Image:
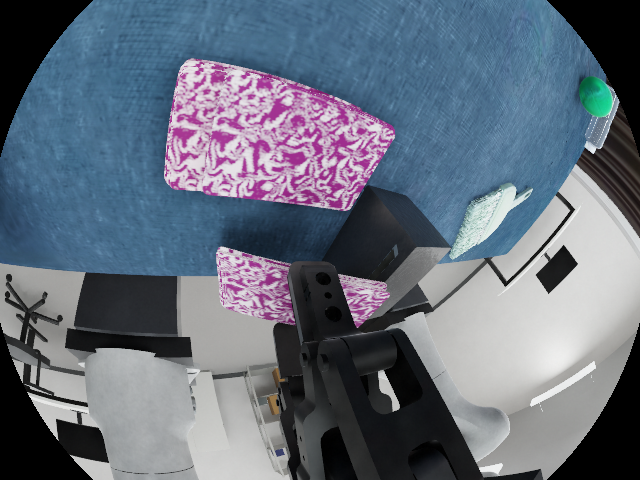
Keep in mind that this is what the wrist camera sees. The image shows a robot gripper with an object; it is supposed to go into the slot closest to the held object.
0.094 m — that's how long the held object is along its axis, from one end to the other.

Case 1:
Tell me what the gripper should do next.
Tilt the object's back end 17° toward the bottom of the picture and 18° to the near side, pivoting on its leading end. Move the object 19.8 mm toward the top of the picture and 1.6 mm to the far side. Then guide it straight in.
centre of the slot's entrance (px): (367, 283)
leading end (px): (370, 314)
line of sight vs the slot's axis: 47°
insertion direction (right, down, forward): [0.86, 0.04, 0.51]
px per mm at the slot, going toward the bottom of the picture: 1.5
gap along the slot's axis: 3.3 mm
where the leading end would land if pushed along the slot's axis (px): (374, 313)
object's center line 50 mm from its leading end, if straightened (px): (296, 328)
